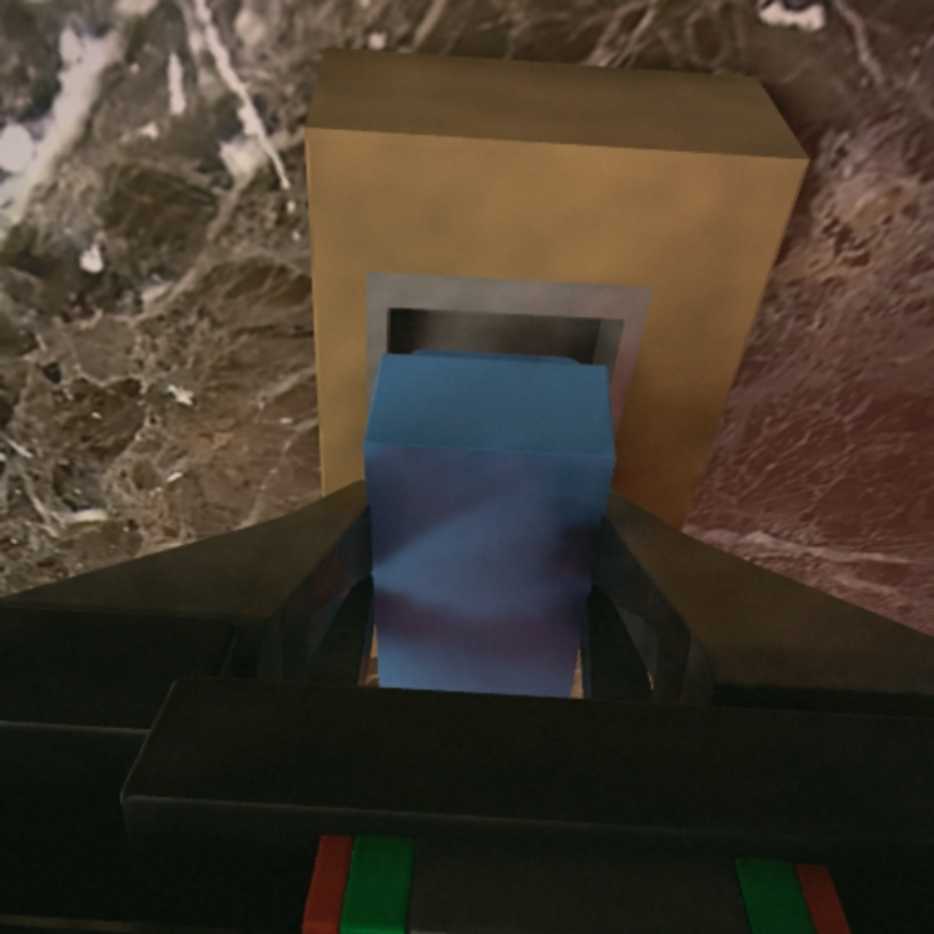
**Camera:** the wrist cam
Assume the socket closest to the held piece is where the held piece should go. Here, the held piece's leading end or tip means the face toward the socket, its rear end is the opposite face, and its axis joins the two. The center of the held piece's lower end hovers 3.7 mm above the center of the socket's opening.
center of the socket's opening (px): (486, 478)

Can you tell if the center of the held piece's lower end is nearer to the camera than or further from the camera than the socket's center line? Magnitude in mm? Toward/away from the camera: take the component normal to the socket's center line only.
0.0 mm
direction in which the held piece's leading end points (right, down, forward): [0.05, -0.69, 0.72]

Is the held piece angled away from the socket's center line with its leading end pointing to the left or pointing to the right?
right

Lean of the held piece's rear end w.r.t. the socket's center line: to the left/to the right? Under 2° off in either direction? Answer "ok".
left
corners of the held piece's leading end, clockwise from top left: (402, 346), (586, 356), (550, 608), (409, 599)
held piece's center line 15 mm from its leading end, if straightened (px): (489, 563)

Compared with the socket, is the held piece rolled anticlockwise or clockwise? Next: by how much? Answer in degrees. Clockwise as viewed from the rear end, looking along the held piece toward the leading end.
2.6° anticlockwise
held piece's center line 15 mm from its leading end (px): (482, 563)
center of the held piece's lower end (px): (486, 494)
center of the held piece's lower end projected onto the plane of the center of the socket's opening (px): (485, 478)
